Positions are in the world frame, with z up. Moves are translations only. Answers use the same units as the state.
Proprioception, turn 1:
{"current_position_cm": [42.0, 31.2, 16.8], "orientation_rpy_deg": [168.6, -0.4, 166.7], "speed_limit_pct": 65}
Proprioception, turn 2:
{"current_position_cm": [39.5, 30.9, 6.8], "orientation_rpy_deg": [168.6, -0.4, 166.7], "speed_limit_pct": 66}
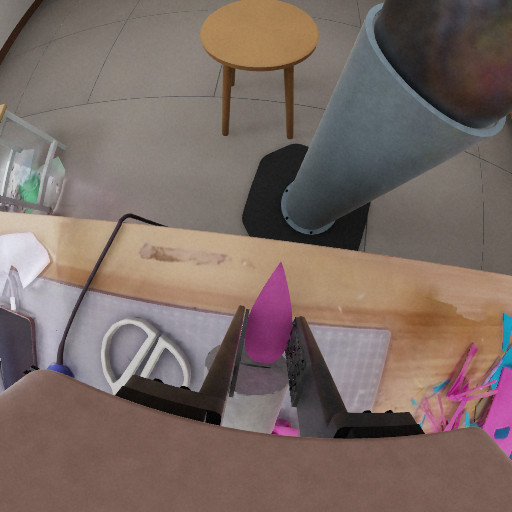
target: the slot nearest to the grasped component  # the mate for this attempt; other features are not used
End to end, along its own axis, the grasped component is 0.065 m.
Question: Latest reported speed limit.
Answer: 66%
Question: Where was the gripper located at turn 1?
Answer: [42.0, 31.2, 16.8]
